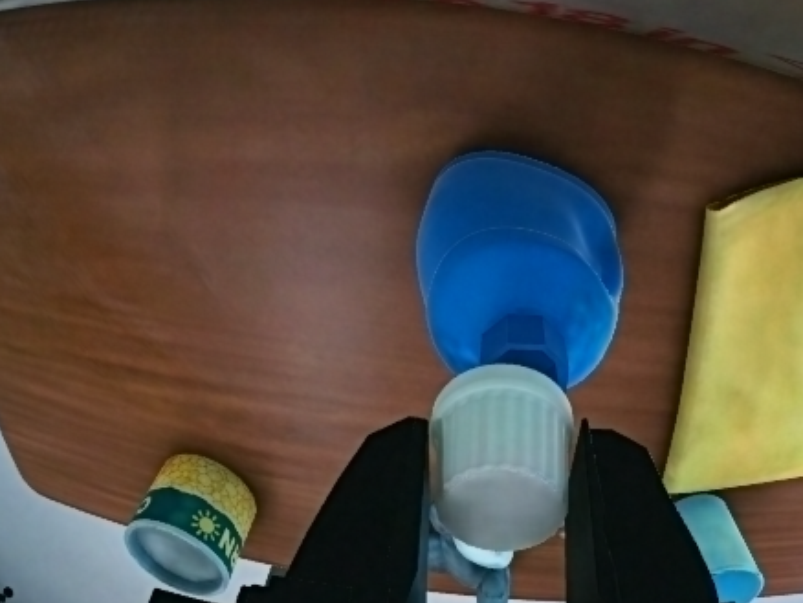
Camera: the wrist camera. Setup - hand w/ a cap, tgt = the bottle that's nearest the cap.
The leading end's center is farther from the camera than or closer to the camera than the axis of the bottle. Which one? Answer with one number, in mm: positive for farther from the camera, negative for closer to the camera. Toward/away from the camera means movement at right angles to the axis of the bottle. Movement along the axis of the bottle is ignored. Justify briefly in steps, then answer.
Leading end at (502, 418), bottle at (523, 381)
Gap along the axis ≈ 18.3 mm
Pushed straight on, it lands at (502, 364)
Its miss has a component of 17.9 px closer to the camera
Scale that way ≈ 3.82 px/mm
Offset = 17.9 / 3.82 = 4.7 mm
=> -4.7

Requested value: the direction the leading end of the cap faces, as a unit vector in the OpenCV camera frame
[0.00, -0.45, 0.89]

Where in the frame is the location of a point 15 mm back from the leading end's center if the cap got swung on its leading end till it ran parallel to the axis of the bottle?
(501, 475)
